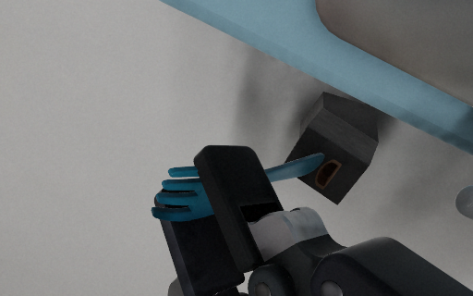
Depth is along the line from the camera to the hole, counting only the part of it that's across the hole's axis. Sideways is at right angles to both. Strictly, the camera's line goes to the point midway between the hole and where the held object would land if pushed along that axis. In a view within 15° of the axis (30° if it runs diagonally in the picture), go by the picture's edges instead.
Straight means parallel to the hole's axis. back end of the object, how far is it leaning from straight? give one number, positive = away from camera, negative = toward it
-10°

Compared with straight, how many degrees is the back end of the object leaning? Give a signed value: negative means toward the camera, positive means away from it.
-10°

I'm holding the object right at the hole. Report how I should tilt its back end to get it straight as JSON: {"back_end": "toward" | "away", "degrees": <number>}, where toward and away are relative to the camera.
{"back_end": "away", "degrees": 10}

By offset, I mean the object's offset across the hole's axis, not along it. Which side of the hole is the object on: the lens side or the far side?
the lens side

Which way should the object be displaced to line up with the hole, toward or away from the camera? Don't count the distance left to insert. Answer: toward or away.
away

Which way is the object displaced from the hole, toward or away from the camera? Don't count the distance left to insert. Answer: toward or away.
toward

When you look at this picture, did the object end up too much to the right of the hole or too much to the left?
left

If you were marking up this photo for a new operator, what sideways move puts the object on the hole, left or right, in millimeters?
Right, 6 mm

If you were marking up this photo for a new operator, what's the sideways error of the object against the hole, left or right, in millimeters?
Left, 6 mm

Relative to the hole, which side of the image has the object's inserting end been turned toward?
Right

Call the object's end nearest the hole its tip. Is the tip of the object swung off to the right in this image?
Yes.
